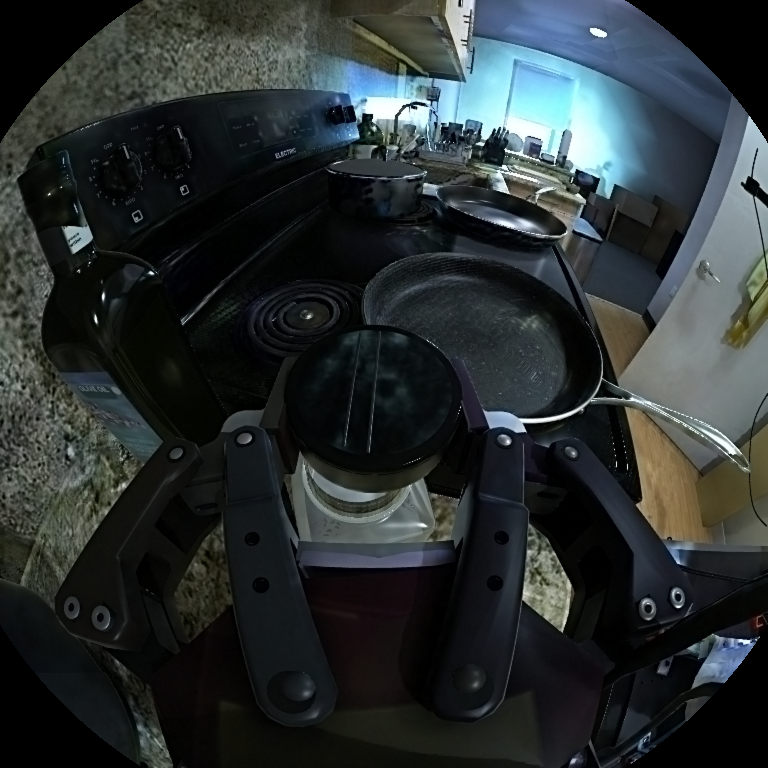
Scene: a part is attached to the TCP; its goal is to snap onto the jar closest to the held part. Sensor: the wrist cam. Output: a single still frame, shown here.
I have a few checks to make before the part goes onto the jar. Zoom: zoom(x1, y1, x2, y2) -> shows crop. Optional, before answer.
zoom(260, 310, 530, 580)
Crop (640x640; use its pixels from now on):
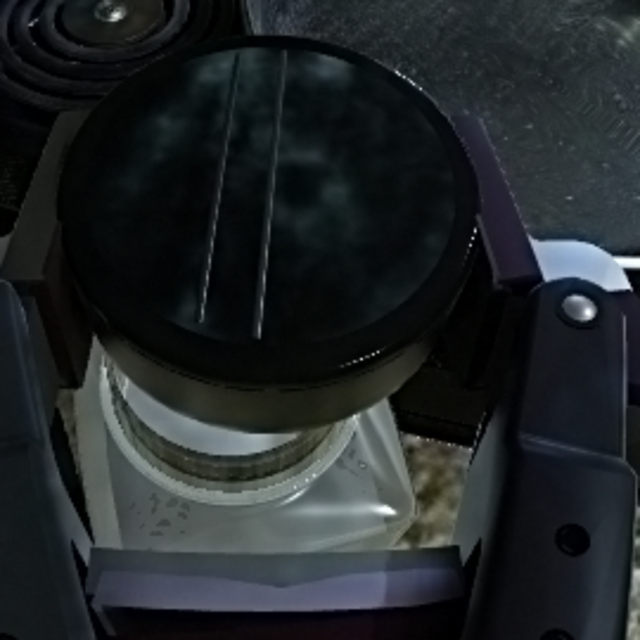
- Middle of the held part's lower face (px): (267, 256)
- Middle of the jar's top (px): (230, 341)
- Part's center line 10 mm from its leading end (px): (268, 217)
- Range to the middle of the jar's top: 14.2 cm
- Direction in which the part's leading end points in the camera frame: [-0.05, 0.61, 0.79]
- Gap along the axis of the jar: 36.4 mm
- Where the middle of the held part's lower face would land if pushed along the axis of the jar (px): (262, 362)
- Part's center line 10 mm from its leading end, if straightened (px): (269, 215)

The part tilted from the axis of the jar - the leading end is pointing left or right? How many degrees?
0°

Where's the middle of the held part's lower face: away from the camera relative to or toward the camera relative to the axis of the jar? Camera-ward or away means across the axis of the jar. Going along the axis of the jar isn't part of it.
Toward

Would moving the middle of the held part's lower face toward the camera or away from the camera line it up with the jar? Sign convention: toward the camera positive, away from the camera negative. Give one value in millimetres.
-4.4

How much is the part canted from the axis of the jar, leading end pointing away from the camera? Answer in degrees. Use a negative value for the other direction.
2

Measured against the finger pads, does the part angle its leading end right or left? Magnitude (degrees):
0°
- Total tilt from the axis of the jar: 2°
